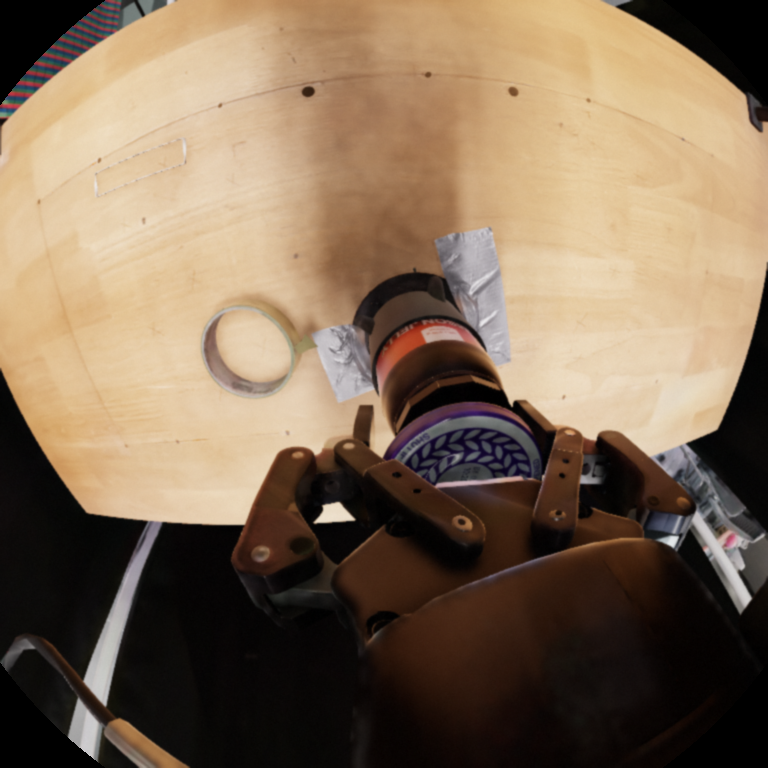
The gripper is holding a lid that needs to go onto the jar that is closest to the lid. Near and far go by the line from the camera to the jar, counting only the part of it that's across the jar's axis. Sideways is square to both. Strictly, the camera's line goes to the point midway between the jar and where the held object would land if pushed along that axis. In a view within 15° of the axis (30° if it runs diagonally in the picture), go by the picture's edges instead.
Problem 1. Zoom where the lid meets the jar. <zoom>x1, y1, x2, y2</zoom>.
<zoom>350, 340, 610, 600</zoom>
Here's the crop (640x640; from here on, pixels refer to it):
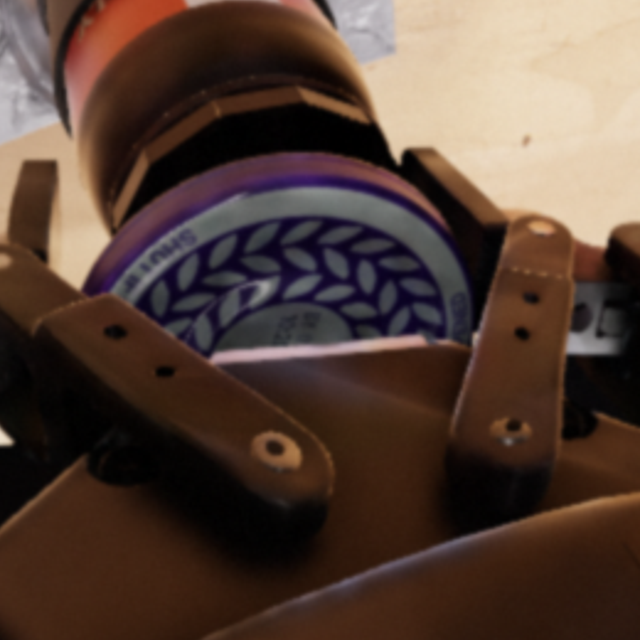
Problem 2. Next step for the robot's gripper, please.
Swing the lid's tail end 11° away from the camera, pivoting on its leading end. Move the lid 5 mm right and 6 mm away from the camera. Then guide it straight on.
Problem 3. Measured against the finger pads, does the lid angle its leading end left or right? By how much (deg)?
Unclear from this view: probably between 32° left and 23° right. A closer look or another angle would help.
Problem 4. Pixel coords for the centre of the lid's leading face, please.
(274, 340)
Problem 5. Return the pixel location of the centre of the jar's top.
(267, 236)
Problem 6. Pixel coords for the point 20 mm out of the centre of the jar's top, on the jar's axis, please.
(294, 304)
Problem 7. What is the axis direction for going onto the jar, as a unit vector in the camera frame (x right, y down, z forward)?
[-0.07, -0.49, 0.87]
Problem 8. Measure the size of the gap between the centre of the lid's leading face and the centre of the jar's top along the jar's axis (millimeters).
32 mm
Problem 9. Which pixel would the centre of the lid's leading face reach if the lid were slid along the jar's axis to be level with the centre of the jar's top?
(233, 224)
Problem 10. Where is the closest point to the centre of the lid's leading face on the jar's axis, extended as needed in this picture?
(313, 351)
